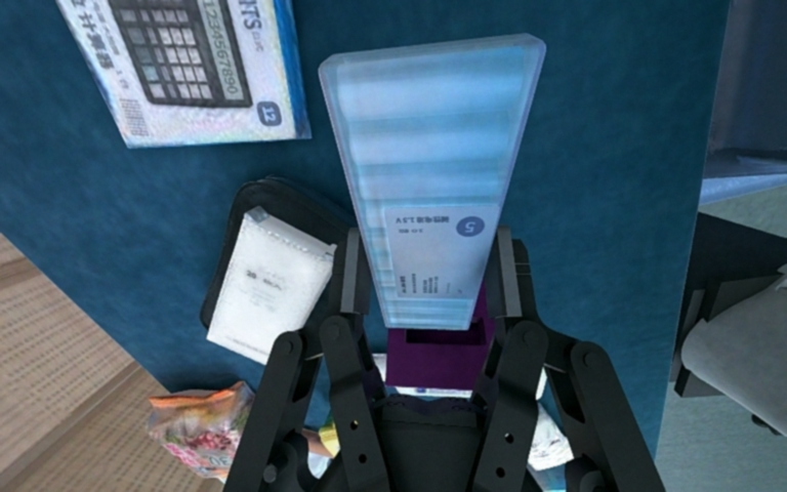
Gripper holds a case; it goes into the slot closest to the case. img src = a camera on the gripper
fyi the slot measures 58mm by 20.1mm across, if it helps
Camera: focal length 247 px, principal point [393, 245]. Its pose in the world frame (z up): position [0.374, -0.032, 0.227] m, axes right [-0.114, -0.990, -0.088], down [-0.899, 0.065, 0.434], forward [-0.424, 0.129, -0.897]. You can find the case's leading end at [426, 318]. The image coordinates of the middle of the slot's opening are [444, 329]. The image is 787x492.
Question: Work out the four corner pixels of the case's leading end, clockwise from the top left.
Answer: [387, 307], [465, 309], [468, 331], [385, 328]

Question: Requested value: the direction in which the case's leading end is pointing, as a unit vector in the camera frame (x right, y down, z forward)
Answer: [0.10, 0.68, 0.73]

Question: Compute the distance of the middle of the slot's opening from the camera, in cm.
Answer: 19.5 cm

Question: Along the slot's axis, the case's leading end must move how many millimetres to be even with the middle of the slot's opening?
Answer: Can't tell exactly when looking along the axis: about 2 to 23 mm. A look from the side would help.

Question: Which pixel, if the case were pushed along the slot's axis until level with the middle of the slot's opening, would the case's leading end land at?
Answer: [425, 325]

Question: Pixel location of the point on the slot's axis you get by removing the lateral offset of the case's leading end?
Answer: [447, 323]

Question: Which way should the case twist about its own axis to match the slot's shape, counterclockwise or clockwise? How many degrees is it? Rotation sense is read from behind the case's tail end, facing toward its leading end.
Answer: counterclockwise, 1°

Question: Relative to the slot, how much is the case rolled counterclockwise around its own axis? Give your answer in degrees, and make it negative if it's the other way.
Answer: -1

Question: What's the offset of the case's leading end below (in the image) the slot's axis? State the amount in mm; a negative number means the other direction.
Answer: -3.4

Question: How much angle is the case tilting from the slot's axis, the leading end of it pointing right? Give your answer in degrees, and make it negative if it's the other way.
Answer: 1

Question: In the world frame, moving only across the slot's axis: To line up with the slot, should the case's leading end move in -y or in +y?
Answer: -y

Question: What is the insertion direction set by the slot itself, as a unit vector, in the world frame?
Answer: [-0.82, 0.06, -0.56]

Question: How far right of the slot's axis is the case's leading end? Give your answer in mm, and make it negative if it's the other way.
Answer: -13.7

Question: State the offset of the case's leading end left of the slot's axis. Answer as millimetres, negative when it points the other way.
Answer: 13.7

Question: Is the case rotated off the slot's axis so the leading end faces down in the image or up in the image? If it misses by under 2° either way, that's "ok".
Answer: down

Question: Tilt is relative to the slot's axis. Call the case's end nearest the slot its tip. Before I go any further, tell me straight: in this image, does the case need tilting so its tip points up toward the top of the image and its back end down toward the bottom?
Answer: Yes

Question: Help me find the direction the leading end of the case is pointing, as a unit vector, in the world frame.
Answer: [-0.93, 0.04, -0.37]

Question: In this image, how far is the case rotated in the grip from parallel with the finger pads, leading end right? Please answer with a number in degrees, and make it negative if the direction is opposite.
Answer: 0
